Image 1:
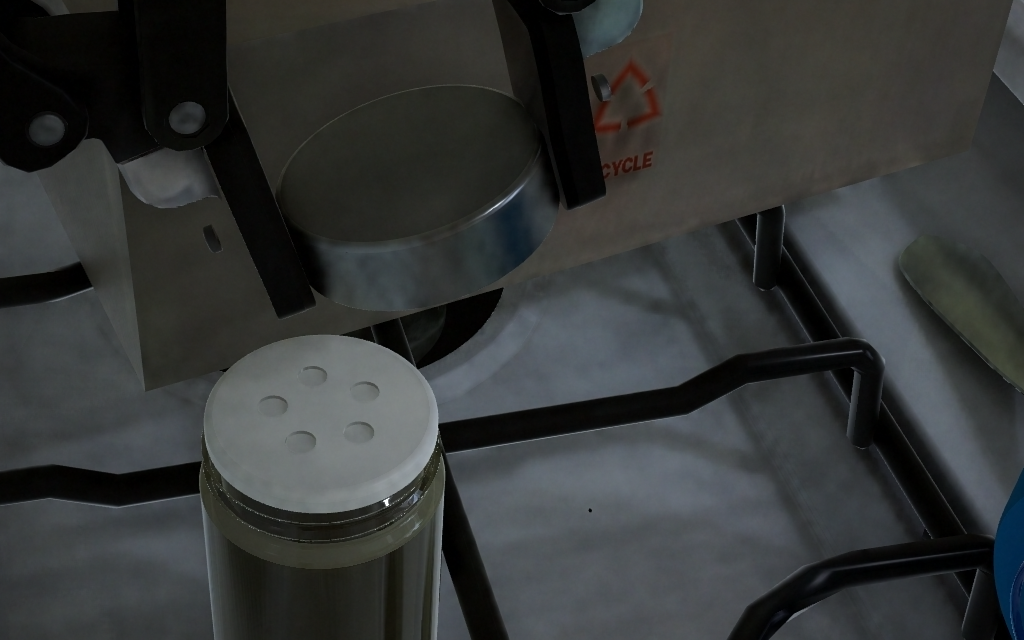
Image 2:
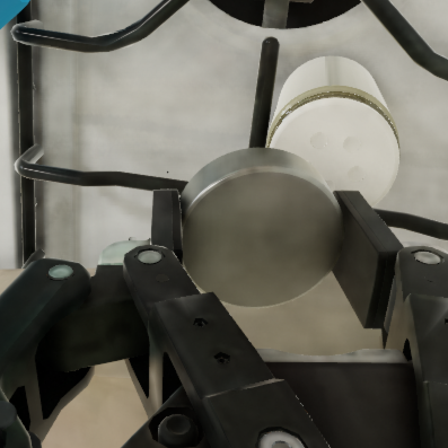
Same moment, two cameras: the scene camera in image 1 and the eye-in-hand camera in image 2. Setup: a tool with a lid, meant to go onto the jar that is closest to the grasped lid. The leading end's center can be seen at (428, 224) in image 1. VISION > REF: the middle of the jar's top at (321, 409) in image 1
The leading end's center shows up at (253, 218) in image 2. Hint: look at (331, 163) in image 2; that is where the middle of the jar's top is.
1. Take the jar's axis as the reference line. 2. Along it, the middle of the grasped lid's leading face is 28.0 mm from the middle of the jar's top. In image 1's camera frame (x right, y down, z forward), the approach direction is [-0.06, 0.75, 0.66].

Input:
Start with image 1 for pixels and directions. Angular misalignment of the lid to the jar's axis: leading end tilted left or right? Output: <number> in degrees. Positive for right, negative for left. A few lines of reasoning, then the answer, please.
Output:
Leading end at (428, 224)
10 mm back along its center line: (412, 175)
If it were straight, that would be at (429, 175)
The difference has a component of 17.3 px left
At about 6.22 px/mm, that's 17.3 / 6.22 = 2.8 mm
Its tail end leans asin(2.8 / 10) = 16° that way, so its leading end points right
Final answer: 16

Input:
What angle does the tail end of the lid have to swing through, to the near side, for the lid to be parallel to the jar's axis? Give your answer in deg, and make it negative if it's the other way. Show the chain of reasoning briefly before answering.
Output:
If it were straight, the lid would be seen about 52° from end-on
It's seen about 56° from end-on
Its tail end leans 56 - 52 = 4° to the far side, so its leading end points to the near side
Final answer: 4

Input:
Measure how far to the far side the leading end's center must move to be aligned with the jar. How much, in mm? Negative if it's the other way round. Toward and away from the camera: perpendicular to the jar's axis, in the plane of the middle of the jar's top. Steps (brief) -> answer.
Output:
Image 1: leading end at (428, 224), jar at (321, 409)
Image 2: leading end at (253, 218), jar at (331, 163)
Let g be the gap along the axis, d the offset away from image 1's camera, and s the offset to the right in image 1
s ≈ 17.5 mm
In image 1 it looks 29.9 mm out along the axis: 0.71 g + 0.7 d - 0.03 s = 29.9
In image 2 it looks 13.8 mm out along the axis: 0.29 g + 0.86 d - 0.42 s = 13.8
Solving: g = 27.9 mm, d = 15.2 mm
Final answer: -15.2
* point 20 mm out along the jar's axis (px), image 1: (319, 320)
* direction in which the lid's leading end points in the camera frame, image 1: [0.22, 0.75, 0.62]
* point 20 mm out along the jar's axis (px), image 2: (333, 183)
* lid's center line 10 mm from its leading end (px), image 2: (258, 237)
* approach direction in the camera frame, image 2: [0.26, -0.37, 0.89]
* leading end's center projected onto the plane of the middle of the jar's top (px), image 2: (261, 186)
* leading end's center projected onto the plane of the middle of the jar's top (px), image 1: (423, 349)

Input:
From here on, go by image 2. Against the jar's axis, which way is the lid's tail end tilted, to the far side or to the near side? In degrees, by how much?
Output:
7° to the far side

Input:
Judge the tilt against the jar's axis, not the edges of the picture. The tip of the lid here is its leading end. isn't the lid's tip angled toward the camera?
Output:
yes
